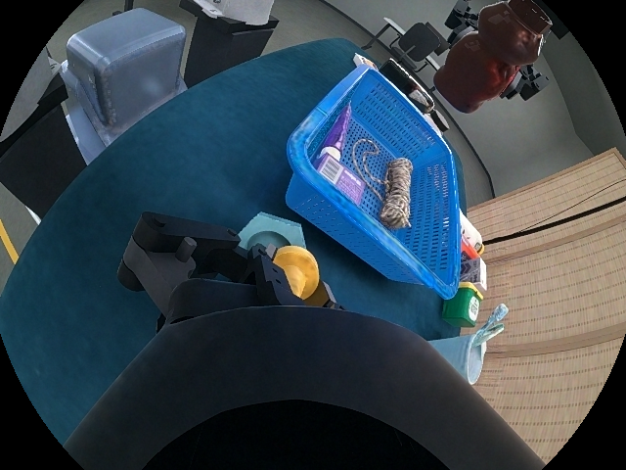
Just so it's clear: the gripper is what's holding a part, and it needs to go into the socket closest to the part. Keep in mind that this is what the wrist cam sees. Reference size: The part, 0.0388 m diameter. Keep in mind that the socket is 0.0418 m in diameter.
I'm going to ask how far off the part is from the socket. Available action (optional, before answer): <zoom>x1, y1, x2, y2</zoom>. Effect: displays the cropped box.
<zoom>240, 220, 400, 380</zoom>
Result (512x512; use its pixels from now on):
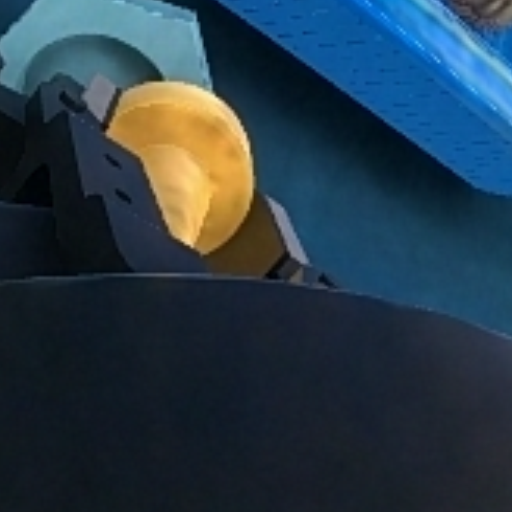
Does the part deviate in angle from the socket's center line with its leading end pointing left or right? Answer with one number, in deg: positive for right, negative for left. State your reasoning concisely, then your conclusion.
Leading end at (168, 158)
20 mm back along its center line: (163, 191)
If it were straight, that would be at (162, 193)
The difference has a component of 0.1 px right
At about 4.7 px/mm, that's 0.1 / 4.7 = 0.0 mm
Its rear end leans asin(0.0 / 20) = 0° that way
Answer: 0
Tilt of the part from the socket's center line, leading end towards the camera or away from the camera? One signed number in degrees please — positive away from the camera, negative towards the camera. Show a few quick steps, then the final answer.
If it were straight, the part would be seen about 22° from end-on
It's seen about 21° from end-on
Its rear end leans 22 - 21 = 1° towards the camera, so its leading end points away from the camera
Answer: 1
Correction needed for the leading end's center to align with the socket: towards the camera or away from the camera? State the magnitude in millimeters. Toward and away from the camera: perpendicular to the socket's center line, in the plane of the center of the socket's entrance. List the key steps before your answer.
Leading end at (168, 158), socket at (91, 116)
Gap along the axis ≈ 9.7 mm
Pushed straight in, it lands at (170, 143)
Its miss has a component of 1.1 px away from the camera
Scale that way ≈ 3.74 px/mm
Offset = 1.1 / 3.74 = 0.3 mm
Answer: Towards, 0.3 mm
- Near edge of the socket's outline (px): (116, 38)
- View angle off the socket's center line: 21 degrees
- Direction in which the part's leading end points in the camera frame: [-0.03, -0.21, 0.98]
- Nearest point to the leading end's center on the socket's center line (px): (85, 129)
